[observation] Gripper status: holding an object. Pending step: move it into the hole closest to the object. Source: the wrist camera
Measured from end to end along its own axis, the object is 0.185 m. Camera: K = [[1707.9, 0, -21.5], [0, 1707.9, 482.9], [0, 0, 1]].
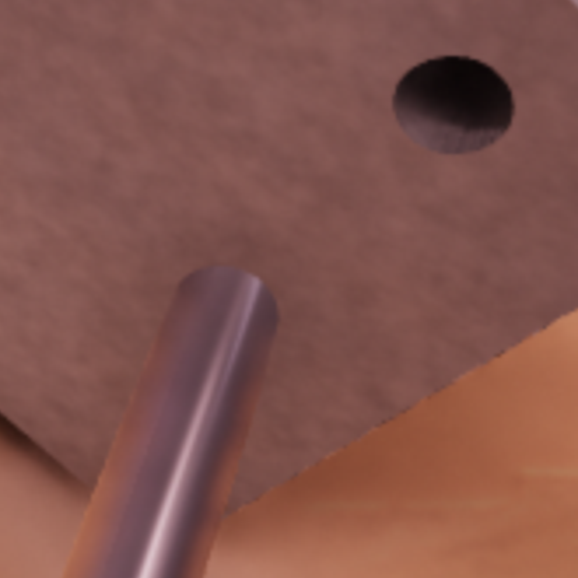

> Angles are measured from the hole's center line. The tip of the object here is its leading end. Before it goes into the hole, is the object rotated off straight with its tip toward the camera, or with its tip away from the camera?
It's rotated with its tip away from the camera.
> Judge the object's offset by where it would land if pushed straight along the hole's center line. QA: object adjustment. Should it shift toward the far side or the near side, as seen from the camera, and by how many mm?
Near side, 4.8 mm
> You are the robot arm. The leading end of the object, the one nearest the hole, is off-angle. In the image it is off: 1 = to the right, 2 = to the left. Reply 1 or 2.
2
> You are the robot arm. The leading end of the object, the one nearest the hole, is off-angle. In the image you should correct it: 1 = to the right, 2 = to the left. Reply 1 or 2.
1
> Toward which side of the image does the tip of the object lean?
Left
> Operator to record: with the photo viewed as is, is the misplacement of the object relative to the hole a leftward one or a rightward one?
Leftward
